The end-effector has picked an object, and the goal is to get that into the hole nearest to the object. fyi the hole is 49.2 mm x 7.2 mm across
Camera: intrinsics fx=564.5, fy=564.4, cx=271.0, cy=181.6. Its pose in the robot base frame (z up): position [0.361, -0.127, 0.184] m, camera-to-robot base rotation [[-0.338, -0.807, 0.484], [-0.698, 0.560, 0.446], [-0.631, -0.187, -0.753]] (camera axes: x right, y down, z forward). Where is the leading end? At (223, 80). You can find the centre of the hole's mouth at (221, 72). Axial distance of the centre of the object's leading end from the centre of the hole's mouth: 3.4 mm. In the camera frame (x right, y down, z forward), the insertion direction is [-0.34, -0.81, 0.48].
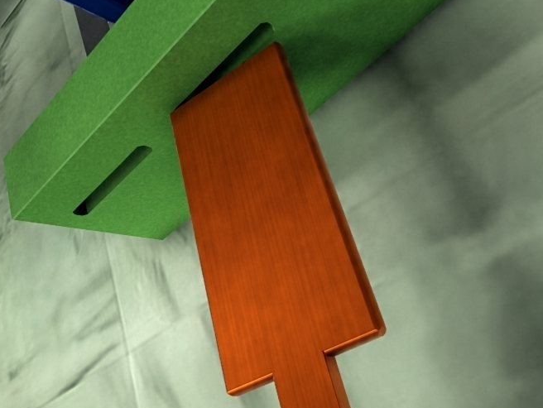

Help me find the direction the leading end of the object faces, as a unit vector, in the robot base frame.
[1.00, -0.07, -0.07]
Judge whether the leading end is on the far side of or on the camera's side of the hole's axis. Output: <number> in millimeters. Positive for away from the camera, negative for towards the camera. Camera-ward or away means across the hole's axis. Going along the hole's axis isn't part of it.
0.0
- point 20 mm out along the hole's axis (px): (239, 115)
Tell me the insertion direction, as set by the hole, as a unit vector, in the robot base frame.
[1.00, 0.00, 0.00]
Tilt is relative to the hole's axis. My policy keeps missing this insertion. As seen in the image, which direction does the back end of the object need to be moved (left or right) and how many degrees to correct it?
Right, 5 degrees
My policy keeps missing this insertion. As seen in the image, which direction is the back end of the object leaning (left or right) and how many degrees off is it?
Left, 5 degrees
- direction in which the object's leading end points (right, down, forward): [-0.25, -0.83, 0.50]
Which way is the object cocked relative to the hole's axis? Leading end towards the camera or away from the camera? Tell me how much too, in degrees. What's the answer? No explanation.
away, 1°
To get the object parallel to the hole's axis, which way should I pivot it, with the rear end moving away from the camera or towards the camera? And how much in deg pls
away, 1°
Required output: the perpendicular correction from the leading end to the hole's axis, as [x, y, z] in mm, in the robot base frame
[0.0, -0.3, -0.2]
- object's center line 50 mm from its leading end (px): (257, 202)
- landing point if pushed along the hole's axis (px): (220, 73)
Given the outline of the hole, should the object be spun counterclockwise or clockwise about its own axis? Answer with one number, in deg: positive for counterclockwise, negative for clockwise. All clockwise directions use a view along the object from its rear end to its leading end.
9
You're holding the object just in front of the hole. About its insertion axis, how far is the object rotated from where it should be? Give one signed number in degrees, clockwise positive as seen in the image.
+9°
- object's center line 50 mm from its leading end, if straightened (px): (272, 199)
